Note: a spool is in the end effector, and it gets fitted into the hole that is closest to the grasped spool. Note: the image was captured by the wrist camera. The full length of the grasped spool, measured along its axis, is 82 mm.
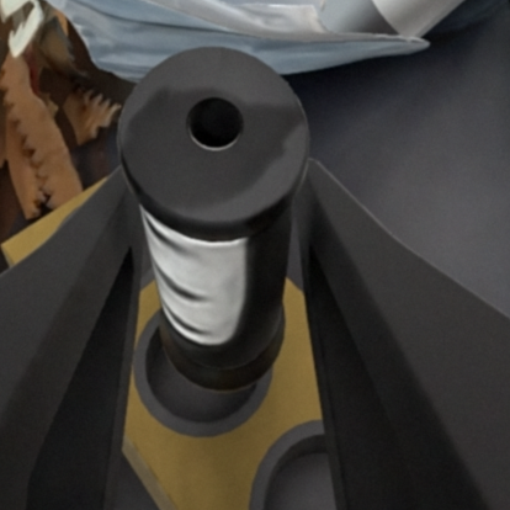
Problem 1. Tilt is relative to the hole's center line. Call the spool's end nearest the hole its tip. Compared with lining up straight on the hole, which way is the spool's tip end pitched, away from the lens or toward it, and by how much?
Away from the lens, 8°

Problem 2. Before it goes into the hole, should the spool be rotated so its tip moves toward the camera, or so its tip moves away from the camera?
It should be rotated so its tip moves toward the camera.
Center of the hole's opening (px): (203, 356)
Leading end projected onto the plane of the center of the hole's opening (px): (223, 380)

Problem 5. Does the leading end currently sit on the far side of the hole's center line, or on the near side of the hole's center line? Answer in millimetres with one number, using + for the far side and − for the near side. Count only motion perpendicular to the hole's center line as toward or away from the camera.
-6.3

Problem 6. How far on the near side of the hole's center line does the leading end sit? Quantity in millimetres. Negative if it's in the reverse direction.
6.3

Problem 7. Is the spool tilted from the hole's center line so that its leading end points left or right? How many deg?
0°
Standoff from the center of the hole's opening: 31.0 mm
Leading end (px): (222, 324)
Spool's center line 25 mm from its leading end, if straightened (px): (221, 266)
